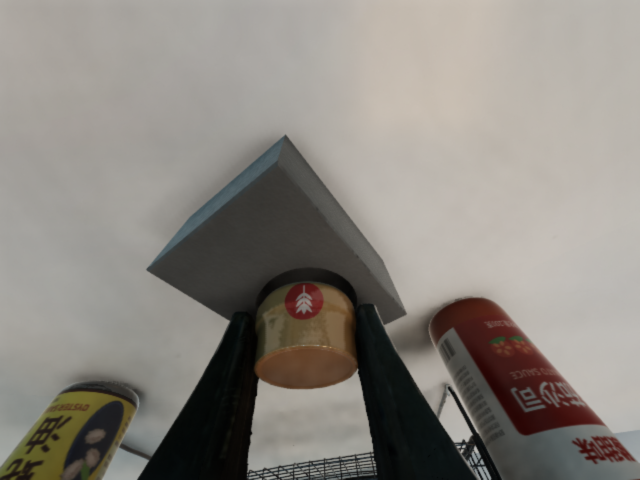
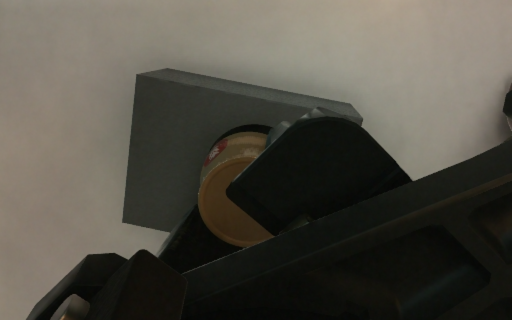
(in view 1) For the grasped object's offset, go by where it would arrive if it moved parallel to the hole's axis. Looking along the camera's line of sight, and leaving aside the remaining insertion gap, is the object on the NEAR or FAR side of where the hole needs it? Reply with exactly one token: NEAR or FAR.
NEAR

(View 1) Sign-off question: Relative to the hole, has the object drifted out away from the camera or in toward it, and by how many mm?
In toward the camera, 1.6 mm

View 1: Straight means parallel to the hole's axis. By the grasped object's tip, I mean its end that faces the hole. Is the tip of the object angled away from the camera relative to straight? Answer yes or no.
no
